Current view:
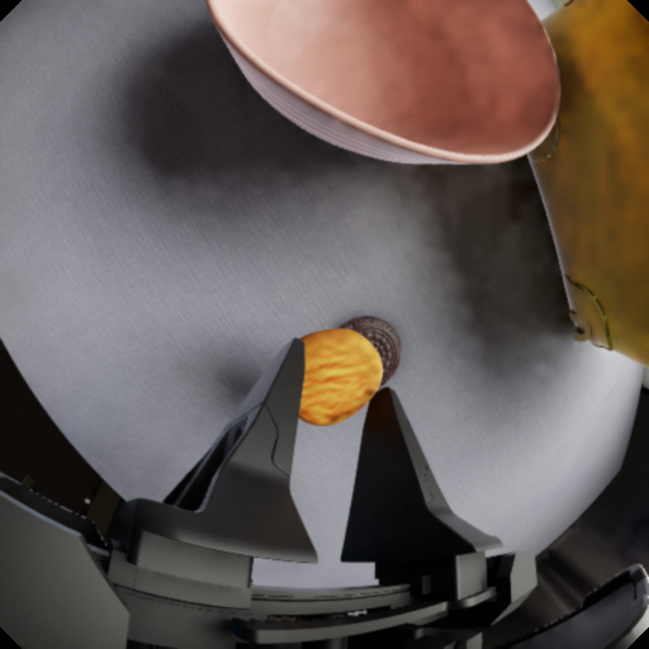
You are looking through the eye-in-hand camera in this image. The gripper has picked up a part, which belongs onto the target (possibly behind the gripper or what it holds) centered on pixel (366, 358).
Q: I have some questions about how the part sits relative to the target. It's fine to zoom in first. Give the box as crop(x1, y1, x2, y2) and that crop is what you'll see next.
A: crop(160, 120, 470, 430)
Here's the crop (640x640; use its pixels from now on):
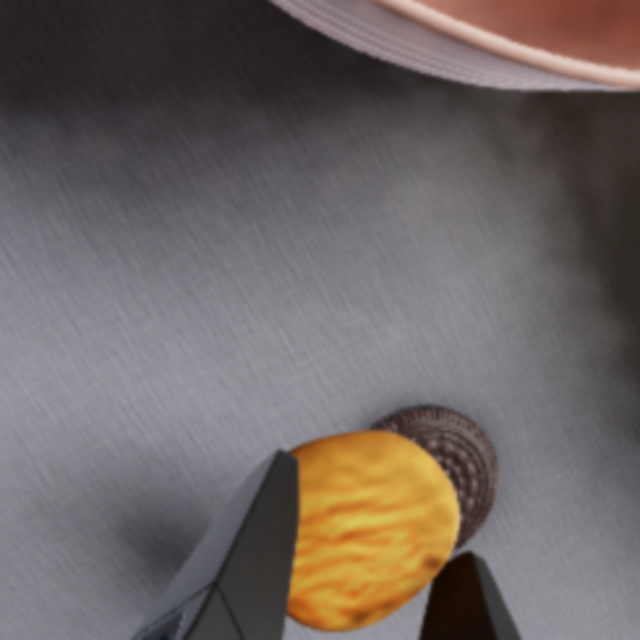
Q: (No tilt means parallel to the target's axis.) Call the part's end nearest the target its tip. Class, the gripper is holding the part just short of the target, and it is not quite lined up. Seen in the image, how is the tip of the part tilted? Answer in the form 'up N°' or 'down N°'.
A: up 7°
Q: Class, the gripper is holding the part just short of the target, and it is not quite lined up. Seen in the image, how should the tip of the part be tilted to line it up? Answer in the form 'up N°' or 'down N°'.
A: down 7°
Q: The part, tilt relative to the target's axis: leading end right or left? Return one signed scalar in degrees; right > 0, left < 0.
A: -3
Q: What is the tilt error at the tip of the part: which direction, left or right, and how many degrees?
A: Left, 3°
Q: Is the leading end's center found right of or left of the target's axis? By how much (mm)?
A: Left, 27.7 mm
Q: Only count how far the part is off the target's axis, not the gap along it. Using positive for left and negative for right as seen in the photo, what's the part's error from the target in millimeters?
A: +27.7 mm
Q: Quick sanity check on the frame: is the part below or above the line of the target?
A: Above
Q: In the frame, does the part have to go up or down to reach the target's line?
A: It has to go down in the frame.
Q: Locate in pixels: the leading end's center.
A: [347, 529]
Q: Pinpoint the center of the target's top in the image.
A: [425, 493]
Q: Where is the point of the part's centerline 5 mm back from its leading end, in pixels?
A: [354, 542]
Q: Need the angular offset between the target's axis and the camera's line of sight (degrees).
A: 29 degrees
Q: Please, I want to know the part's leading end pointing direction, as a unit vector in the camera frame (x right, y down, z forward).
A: [-0.26, -0.36, 0.90]
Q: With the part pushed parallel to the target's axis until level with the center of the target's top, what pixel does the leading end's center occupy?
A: [318, 477]
